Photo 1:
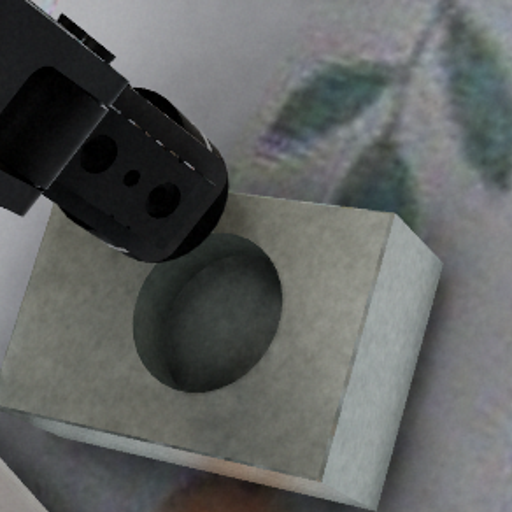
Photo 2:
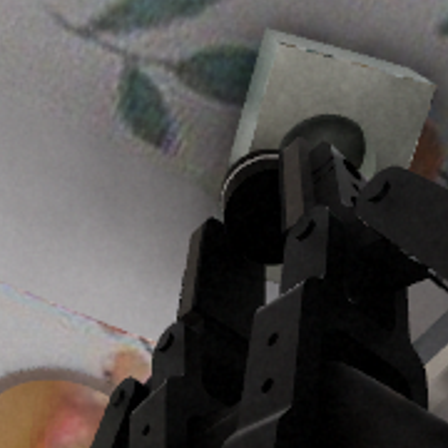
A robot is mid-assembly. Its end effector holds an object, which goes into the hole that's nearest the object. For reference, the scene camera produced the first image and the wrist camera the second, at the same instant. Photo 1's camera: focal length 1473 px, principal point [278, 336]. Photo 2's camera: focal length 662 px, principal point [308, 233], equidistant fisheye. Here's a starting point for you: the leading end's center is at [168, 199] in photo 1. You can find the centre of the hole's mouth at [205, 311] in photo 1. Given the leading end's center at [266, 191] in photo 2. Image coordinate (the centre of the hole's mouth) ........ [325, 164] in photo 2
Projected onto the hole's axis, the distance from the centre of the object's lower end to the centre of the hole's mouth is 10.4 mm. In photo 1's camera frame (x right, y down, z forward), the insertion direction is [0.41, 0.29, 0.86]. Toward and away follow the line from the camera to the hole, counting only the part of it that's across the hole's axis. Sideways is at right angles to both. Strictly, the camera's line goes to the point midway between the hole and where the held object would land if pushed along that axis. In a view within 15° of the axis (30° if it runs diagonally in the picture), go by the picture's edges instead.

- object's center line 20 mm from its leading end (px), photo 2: [276, 218]
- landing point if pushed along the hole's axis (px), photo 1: [193, 218]
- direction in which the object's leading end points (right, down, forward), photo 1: [0.40, 0.29, 0.87]
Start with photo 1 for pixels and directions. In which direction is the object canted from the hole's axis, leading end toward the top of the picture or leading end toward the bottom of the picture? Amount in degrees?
0°
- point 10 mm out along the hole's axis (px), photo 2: [332, 176]
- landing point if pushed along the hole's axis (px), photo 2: [262, 178]
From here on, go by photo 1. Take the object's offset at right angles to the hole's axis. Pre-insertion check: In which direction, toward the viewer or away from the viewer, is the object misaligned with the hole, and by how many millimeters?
Away from the viewer, 15.0 mm
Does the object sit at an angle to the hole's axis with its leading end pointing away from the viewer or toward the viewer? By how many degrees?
away, 1°
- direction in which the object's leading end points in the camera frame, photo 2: [-0.19, -0.42, 0.89]
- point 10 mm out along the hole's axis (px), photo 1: [181, 295]
